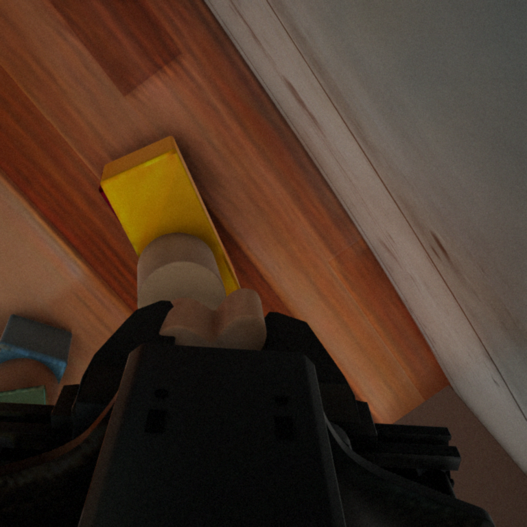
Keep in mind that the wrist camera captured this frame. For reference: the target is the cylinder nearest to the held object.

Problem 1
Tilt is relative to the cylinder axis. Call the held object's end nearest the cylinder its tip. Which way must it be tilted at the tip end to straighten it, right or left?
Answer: left

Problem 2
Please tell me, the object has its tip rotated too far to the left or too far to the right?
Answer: Too far to the right.

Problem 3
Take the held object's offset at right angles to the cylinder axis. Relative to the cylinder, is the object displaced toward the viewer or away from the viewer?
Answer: Toward the viewer

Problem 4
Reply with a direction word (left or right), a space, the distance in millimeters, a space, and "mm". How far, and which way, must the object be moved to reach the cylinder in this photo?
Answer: left 8.6 mm

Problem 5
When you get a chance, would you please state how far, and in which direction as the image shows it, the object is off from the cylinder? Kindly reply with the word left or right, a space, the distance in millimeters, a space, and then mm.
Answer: right 8.6 mm

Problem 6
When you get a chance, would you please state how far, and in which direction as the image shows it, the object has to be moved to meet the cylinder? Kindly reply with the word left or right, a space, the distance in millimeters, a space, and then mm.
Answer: left 8.6 mm

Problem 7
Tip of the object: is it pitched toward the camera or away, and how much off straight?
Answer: Away, 10.4°

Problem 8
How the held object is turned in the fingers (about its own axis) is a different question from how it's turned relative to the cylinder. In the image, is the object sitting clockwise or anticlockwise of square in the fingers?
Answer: anticlockwise

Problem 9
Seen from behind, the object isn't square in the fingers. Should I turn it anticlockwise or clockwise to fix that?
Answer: clockwise

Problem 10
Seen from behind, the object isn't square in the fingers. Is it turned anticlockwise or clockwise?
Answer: anticlockwise
